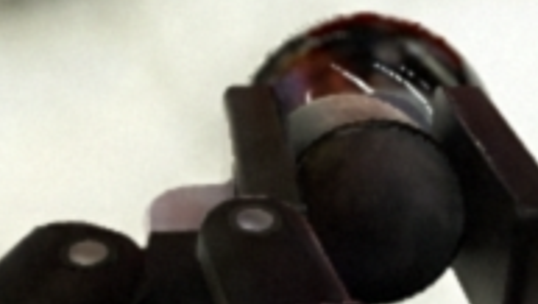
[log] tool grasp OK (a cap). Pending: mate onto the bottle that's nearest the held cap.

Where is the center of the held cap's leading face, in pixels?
(344, 179)
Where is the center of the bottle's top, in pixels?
(376, 152)
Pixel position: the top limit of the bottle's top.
(375, 91)
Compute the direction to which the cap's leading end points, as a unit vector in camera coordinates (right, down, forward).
[-0.06, -0.09, 0.99]
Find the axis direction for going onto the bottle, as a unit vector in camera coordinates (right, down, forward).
[0.10, 0.08, 0.99]
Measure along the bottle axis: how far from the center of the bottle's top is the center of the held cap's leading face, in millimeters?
Unclear from nearly end-on: probably 27 to 49 mm. A side view would settle it.
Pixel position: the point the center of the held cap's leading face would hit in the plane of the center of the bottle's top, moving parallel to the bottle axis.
(337, 164)
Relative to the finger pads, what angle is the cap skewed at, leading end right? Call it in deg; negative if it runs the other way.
0
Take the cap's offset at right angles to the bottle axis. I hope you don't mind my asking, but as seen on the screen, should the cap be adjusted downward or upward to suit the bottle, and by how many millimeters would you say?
Upward, 2.3 mm
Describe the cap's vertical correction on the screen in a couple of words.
Move it up
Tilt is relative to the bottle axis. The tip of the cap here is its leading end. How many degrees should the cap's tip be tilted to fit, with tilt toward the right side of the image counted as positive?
9°
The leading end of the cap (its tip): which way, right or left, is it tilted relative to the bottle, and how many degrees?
Left, 9°
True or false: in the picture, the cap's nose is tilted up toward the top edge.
True
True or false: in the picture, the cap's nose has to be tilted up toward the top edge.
False
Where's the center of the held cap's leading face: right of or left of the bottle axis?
left
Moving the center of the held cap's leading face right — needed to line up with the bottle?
yes
